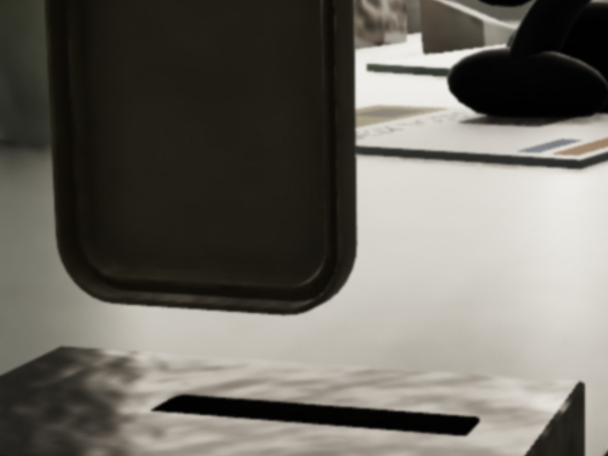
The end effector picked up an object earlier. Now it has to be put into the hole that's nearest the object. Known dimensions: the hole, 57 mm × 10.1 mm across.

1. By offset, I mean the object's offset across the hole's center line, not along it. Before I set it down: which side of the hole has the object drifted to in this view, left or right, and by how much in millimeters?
Left, 17 millimeters

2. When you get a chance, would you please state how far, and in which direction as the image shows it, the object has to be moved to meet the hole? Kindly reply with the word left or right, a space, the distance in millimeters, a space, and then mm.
right 17 mm

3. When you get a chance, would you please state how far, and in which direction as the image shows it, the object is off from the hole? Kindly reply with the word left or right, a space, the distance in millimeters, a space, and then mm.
left 17 mm

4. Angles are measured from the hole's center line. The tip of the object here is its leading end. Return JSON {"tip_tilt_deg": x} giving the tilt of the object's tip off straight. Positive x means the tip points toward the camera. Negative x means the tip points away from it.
{"tip_tilt_deg": 3}

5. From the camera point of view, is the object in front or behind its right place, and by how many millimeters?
Behind, 13 mm

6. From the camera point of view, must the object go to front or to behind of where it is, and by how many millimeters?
To front, 13 mm

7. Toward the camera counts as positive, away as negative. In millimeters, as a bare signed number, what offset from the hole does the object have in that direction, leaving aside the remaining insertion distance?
-13

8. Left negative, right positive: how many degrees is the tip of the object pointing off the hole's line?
-2°
